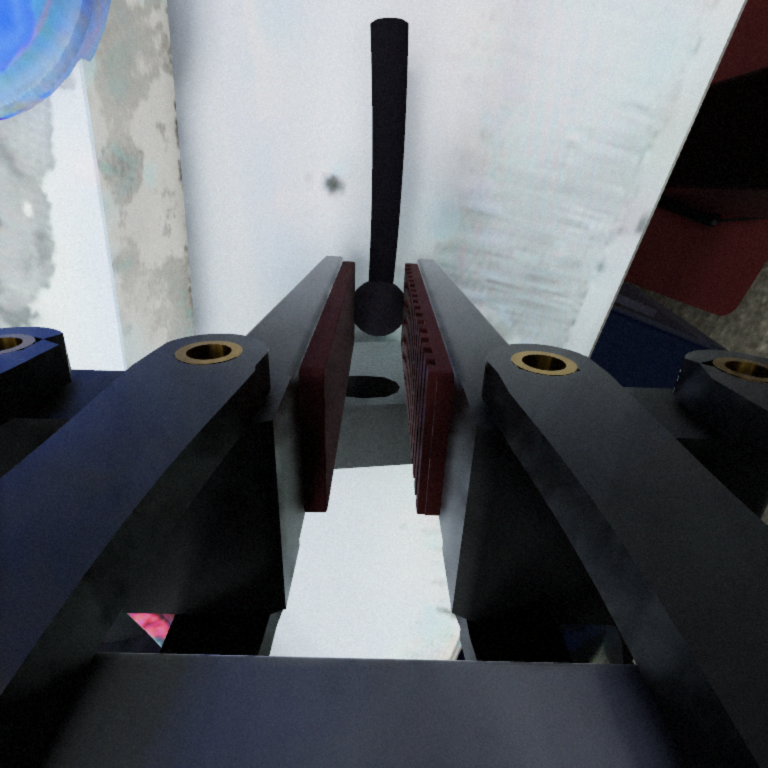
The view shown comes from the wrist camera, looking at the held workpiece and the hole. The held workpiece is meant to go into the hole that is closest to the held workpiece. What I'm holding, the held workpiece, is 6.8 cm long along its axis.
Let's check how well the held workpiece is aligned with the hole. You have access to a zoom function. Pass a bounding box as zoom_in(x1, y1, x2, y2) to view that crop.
zoom_in(110, 20, 530, 440)
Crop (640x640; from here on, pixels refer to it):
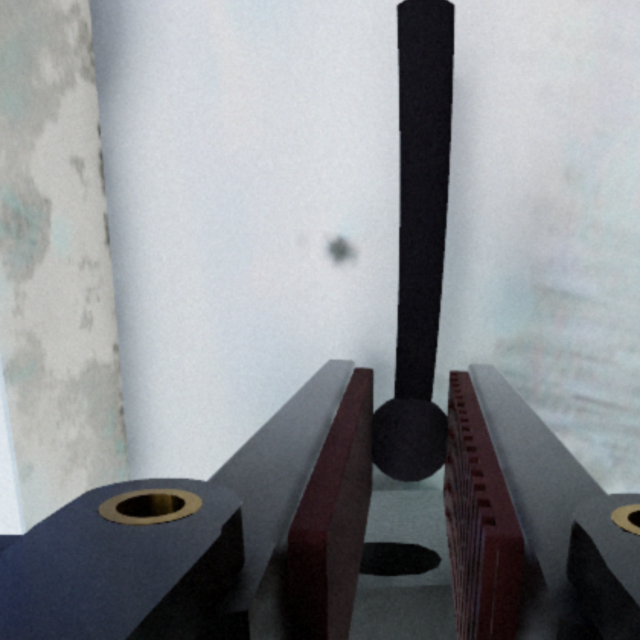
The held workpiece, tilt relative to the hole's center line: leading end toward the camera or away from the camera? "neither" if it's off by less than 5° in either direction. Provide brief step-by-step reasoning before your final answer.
If it were straight, the held workpiece would be seen about 73° from end-on
It's seen about 75° from end-on
Its back end leans 75 - 73 = 2° away from the camera, so its leading end points toward the camera
Final answer: neither
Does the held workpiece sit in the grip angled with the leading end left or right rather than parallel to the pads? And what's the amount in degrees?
0°
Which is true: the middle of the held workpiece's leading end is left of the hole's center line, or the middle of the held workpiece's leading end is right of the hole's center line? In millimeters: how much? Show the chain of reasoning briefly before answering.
Leading end at (408, 481), hole at (386, 558)
Gap along the axis ≈ 13.3 mm
Pushed straight in, it lands at (406, 554)
Its miss has a component of 20.4 px right
Scale that way ≈ 5.7 px/mm
Offset = 20.4 / 5.7 = 3.6 mm
Final answer: right, 3.6 mm
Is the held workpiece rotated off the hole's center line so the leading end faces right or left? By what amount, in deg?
0°
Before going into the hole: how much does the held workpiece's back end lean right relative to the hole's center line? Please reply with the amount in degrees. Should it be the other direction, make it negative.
0
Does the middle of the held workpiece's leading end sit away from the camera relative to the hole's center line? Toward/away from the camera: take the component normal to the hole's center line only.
yes
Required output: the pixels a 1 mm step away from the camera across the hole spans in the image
2.3
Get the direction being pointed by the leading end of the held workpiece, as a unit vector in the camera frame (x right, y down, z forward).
[-0.03, 0.93, 0.35]
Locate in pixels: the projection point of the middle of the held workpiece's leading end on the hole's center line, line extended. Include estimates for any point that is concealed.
(387, 485)
